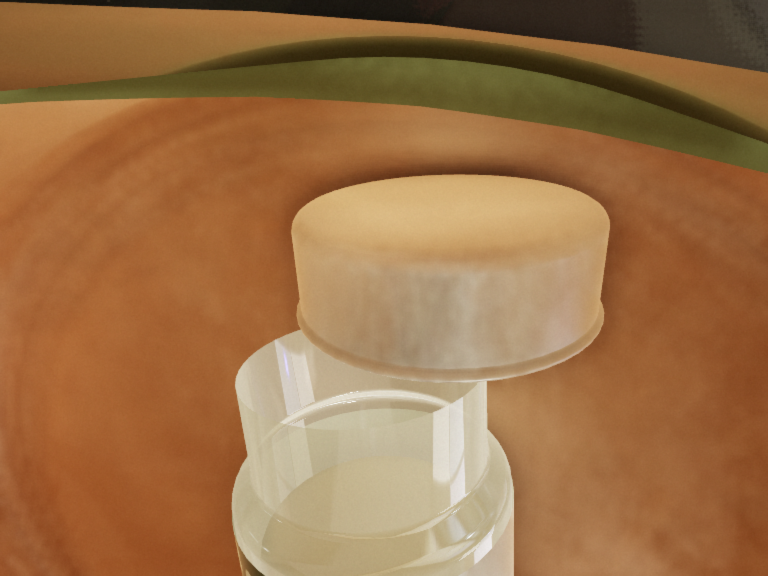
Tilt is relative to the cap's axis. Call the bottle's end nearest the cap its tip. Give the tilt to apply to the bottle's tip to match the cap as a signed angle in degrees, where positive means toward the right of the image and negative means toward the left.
+2°
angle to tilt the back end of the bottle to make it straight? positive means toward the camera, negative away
-6°
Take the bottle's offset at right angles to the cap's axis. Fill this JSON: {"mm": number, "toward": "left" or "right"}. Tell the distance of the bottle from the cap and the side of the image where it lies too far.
{"mm": 12.2, "toward": "left"}
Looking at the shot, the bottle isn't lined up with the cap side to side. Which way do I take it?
Right
